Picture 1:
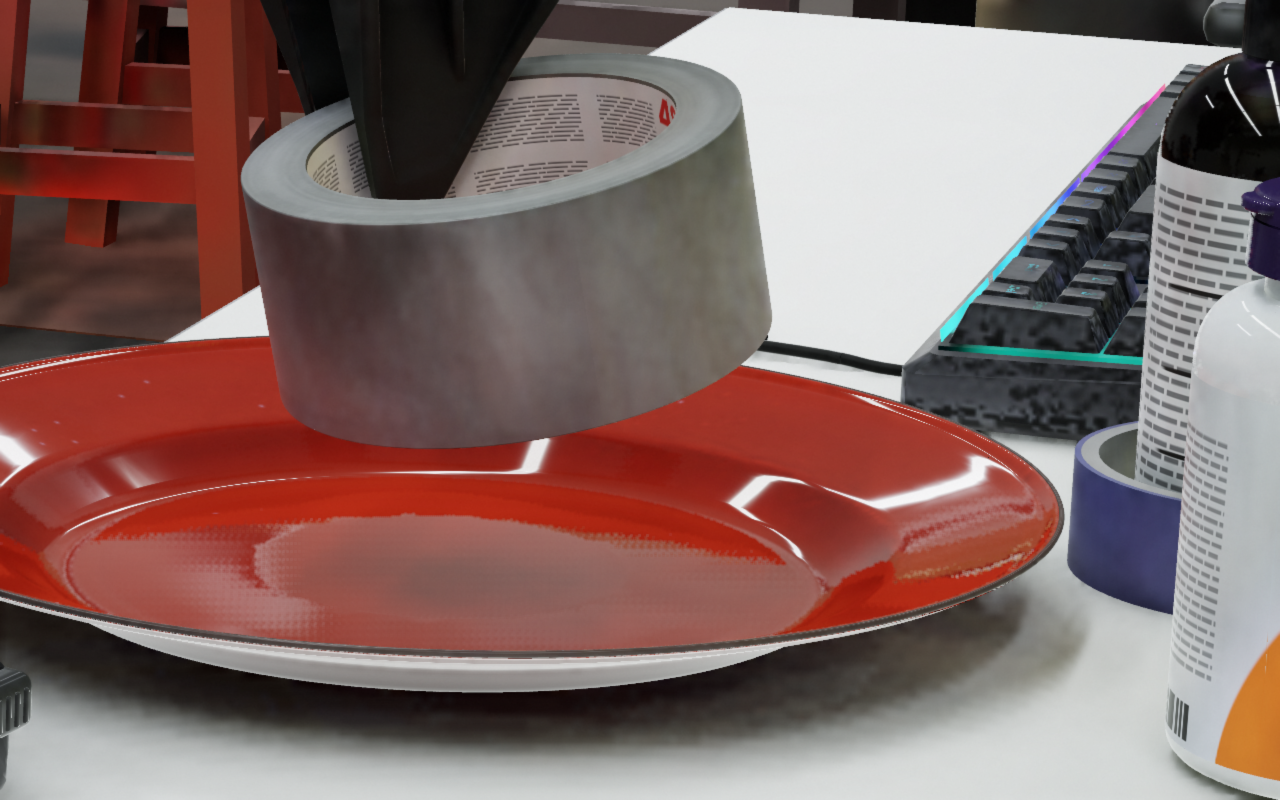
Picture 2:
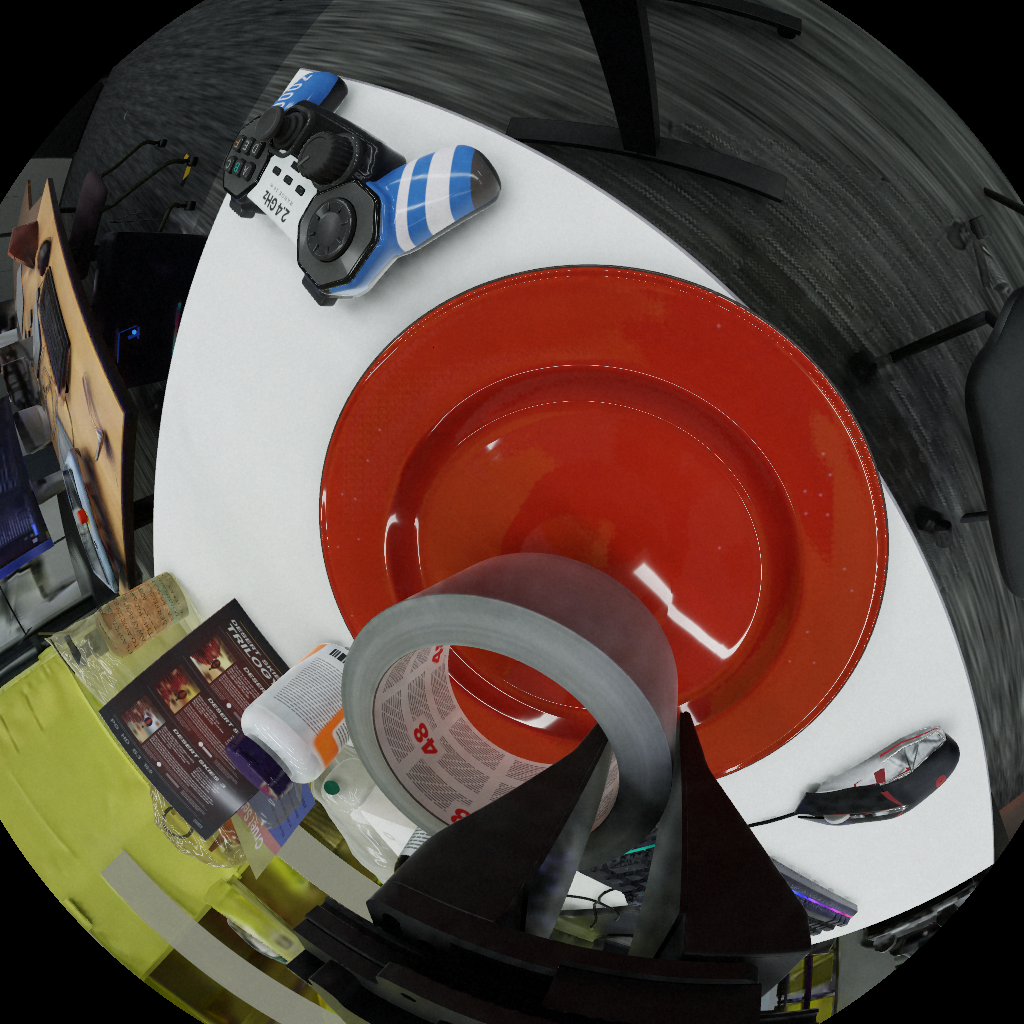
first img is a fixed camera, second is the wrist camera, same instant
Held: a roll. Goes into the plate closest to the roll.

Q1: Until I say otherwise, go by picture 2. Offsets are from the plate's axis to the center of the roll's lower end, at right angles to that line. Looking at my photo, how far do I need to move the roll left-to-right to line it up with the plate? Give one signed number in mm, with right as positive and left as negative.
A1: +2 mm

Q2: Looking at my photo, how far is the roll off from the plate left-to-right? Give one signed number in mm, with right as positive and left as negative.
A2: -2 mm

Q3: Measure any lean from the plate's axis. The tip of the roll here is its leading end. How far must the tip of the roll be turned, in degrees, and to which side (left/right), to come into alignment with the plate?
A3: 5 degrees, left

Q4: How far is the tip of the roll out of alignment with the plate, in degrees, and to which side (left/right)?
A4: 5 degrees, right

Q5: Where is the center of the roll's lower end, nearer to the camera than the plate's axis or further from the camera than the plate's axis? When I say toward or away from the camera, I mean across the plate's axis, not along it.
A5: further

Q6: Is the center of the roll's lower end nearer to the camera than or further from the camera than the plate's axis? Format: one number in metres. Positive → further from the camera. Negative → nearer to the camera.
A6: +0.016

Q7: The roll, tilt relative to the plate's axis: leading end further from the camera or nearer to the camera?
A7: further

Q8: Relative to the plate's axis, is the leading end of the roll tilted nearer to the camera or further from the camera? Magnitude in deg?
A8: further, 12 degrees
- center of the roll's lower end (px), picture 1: (525, 350)
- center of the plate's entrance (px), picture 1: (444, 472)
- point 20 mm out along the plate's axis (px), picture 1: (447, 378)
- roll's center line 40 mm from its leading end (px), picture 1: (495, 169)
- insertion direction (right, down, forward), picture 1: [-0.05, 0.97, 0.23]
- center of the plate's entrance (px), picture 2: (571, 618)
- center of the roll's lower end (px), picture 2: (537, 687)
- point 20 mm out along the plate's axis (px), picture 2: (559, 649)
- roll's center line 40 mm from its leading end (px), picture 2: (494, 750)
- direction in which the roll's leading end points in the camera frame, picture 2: [0.36, -0.11, 0.92]
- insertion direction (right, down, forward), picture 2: [0.33, -0.34, 0.88]
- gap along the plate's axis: 0.026 m
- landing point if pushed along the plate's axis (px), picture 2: (555, 644)
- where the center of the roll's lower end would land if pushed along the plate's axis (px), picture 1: (521, 473)

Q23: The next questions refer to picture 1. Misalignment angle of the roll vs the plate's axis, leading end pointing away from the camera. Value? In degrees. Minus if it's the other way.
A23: +8

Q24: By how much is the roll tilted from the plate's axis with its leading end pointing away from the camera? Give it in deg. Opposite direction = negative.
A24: +8
